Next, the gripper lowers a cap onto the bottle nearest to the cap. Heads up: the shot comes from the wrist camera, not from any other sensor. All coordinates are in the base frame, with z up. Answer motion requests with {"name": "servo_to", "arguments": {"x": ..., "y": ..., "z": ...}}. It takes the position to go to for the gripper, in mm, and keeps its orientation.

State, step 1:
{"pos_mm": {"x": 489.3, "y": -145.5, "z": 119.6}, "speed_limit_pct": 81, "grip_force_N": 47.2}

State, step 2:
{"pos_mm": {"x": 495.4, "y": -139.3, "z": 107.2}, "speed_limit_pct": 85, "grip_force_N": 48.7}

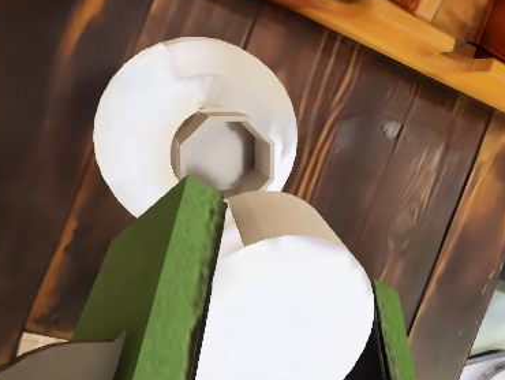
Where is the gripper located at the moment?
{"x": 495.4, "y": -139.3, "z": 107.2}

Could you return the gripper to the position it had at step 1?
{"name": "servo_to", "arguments": {"x": 489.3, "y": -145.5, "z": 119.6}}

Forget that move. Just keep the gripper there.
{"name": "servo_to", "arguments": {"x": 495.4, "y": -139.3, "z": 107.2}}
